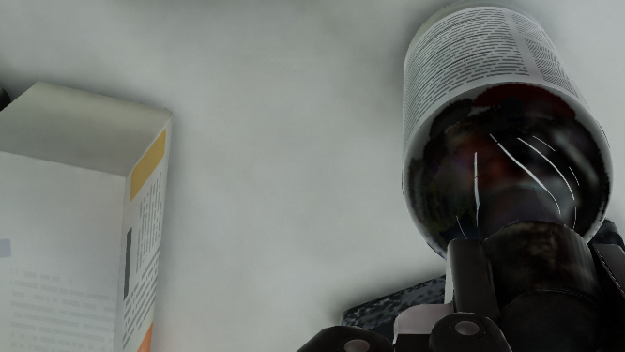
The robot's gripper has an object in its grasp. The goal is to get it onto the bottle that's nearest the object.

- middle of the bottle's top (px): (529, 260)
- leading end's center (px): (531, 264)
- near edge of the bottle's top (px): (518, 221)
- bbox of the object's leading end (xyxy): [471, 220, 591, 305]
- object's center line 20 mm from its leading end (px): (545, 333)
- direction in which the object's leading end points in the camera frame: [-0.01, -0.59, 0.80]
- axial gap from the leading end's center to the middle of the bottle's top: 5.5 mm
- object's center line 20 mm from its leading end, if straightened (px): (546, 322)
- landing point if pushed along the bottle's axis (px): (527, 251)
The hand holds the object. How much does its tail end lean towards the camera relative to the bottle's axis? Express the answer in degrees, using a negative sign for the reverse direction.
-9
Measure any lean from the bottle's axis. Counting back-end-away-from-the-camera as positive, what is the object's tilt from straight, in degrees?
9 degrees
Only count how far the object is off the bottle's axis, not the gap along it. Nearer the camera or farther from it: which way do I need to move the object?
Farther from it.
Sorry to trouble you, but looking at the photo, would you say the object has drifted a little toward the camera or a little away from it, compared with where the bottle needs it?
toward
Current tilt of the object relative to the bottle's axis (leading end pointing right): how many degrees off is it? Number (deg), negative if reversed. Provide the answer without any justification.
+2
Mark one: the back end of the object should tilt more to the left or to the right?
right
